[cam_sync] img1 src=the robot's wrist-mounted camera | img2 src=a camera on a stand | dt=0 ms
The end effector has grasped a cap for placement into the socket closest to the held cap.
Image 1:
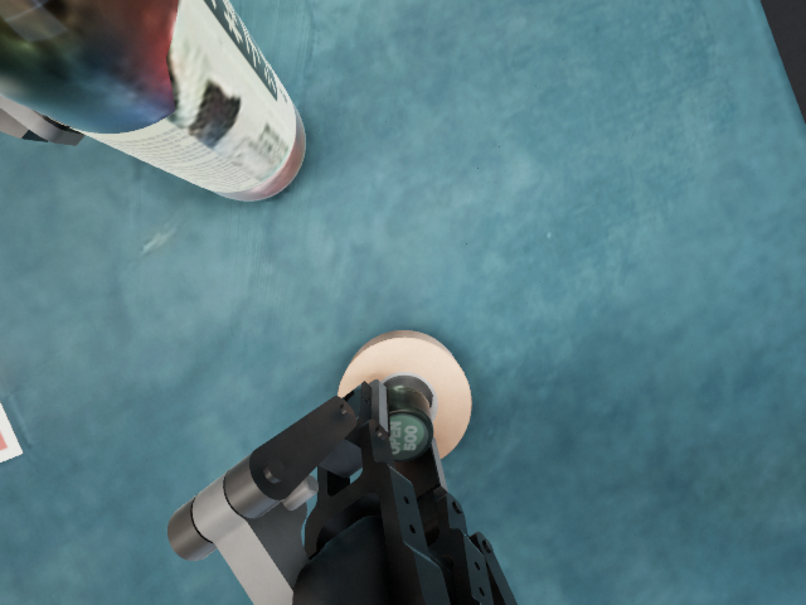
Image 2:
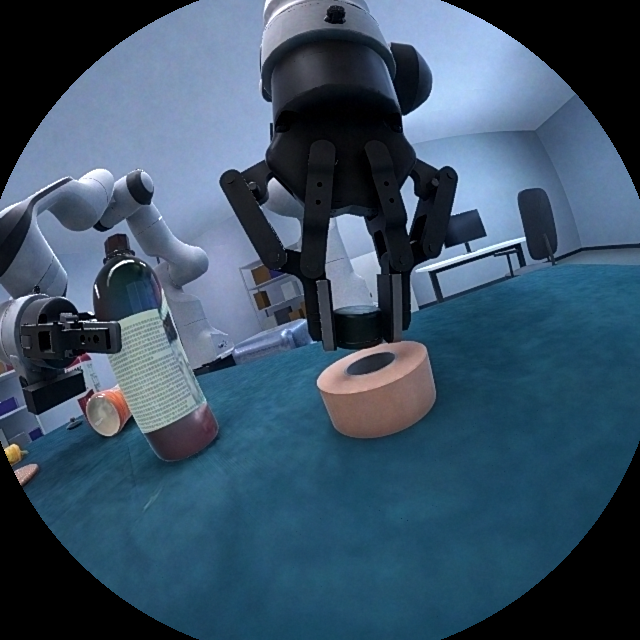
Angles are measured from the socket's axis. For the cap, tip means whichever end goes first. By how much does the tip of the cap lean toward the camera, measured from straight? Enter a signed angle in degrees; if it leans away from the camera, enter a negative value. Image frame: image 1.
16°

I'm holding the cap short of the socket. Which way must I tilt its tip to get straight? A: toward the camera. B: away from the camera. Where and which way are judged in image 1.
B

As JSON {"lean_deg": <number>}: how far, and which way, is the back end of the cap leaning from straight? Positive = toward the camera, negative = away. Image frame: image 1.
{"lean_deg": -16}

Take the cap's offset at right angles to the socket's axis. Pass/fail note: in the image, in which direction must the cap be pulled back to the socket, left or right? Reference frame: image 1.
Right

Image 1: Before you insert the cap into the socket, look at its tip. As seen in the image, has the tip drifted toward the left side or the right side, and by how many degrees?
The left side, 2 degrees

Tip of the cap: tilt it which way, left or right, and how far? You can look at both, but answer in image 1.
2° to the right

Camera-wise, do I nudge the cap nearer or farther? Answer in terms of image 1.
farther
